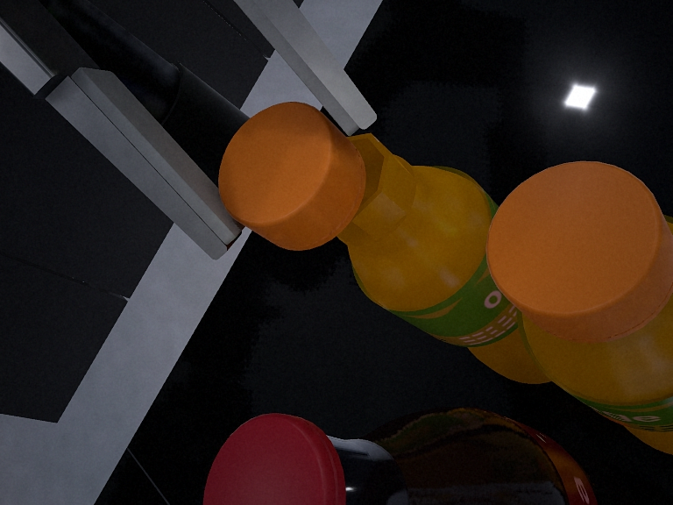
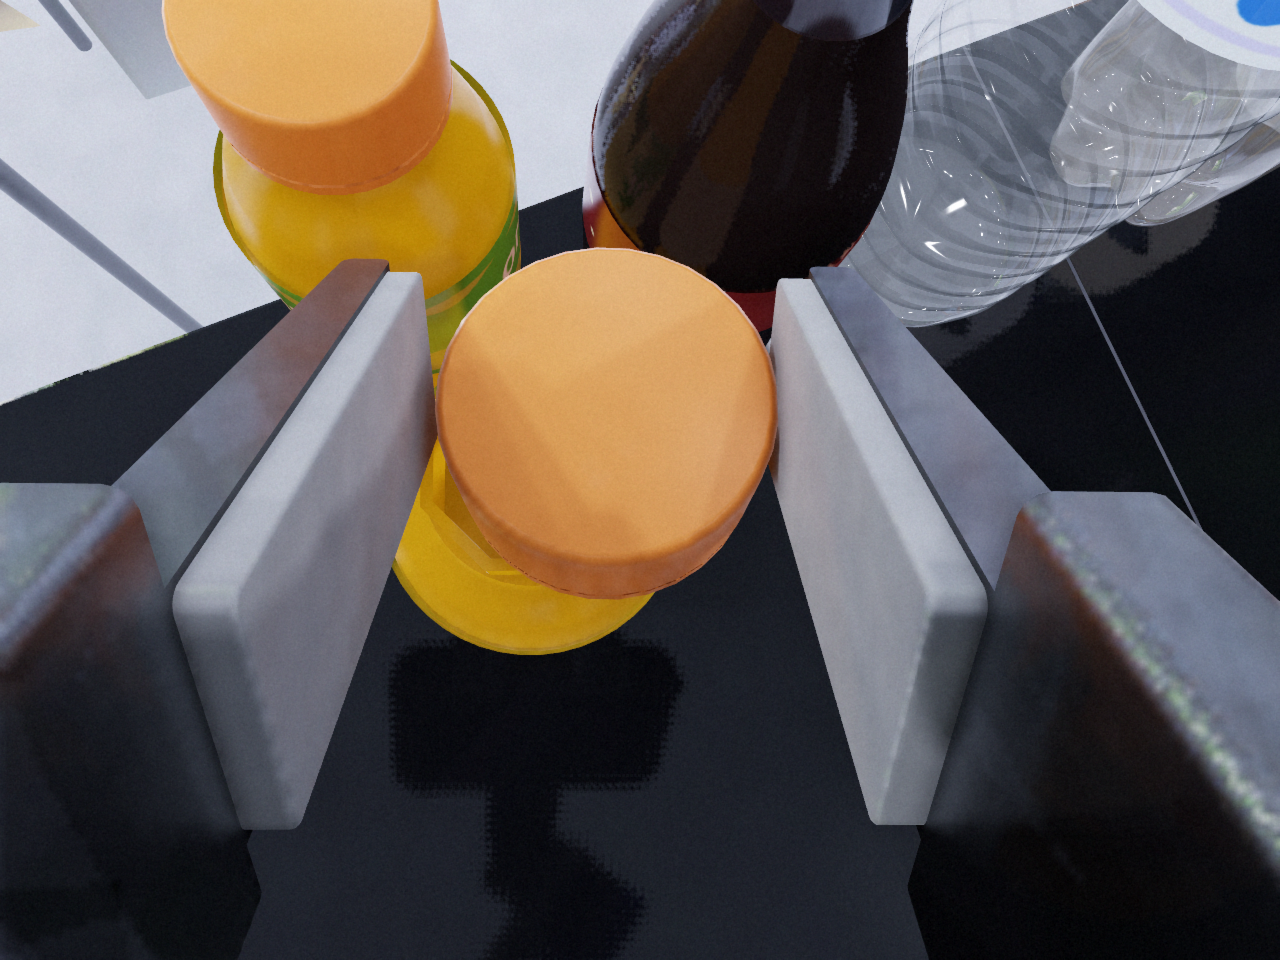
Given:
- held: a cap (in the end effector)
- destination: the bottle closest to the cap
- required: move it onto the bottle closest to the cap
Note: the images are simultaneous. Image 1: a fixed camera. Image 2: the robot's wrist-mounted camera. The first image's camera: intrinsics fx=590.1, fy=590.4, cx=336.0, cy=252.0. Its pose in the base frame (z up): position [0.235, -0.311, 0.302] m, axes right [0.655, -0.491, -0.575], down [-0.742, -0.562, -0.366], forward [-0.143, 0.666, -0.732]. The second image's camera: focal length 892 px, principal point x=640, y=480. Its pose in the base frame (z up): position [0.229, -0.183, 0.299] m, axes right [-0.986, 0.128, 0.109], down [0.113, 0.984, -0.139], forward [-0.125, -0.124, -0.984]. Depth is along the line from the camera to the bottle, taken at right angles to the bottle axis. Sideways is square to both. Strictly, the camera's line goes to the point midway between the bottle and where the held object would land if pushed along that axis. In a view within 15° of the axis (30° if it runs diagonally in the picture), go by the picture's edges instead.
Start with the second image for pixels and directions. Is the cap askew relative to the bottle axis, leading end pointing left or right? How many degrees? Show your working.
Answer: Leading end at x=607, y=455
10 mm back along its center line: x=607, y=423
If it were straight, that would be at x=614, y=438
The difference has a component of 6.8 px left
At about 9.97 px/mm, that's 6.8 / 9.97 = 0.7 mm
Its rear end leans asin(0.7 / 10) = 4° that way, so its leading end points right
So: 4° right

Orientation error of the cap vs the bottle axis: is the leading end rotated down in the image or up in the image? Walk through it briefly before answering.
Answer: Leading end at x=607, y=455
10 mm back along its center line: x=607, y=423
If it were straight, that would be at x=614, y=438
The difference has a component of 15.2 px up in the image
At about 9.82 px/mm, that's 15.2 / 9.82 = 1.5 mm
Its rear end leans asin(1.5 / 10) = 9° that way, so its leading end points down in the image
So: down

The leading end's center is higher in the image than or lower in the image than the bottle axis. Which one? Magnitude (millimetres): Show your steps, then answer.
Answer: Leading end at x=607, y=455, bottle at x=531, y=461
Gap along the axis ≈ 5.5 mm
Pushed straight on, it lands at x=604, y=462
Its miss has a component of 0.0 px down in the image
Scale that way ≈ 8.48 px/mm
Offset = 0.0 / 8.48 = 0.0 mm
So: 0.0 mm
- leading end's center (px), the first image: x=309, y=190
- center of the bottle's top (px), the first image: x=344, y=178
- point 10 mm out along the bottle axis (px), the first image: x=321, y=159
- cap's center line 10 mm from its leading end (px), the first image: x=288, y=174
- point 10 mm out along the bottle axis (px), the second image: x=530, y=446
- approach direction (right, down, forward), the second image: [-0.11, 0.14, 0.98]
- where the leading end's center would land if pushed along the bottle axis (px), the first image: x=321, y=200

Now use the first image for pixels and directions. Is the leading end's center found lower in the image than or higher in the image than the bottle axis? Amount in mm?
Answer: 8.2 mm lower

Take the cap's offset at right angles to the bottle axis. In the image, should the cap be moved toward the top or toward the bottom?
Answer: Top
